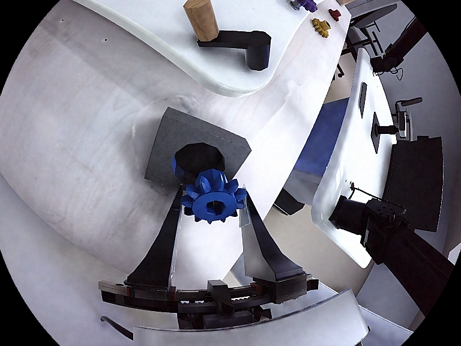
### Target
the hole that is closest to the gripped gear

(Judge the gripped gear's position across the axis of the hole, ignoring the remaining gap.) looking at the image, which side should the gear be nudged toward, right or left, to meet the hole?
left

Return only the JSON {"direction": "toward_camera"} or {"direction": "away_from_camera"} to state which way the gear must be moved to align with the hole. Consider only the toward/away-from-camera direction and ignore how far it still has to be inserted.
{"direction": "toward_camera"}

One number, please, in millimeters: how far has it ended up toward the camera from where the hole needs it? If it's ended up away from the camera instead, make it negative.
-12 mm

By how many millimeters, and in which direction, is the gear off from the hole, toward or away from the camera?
12 mm away from the camera
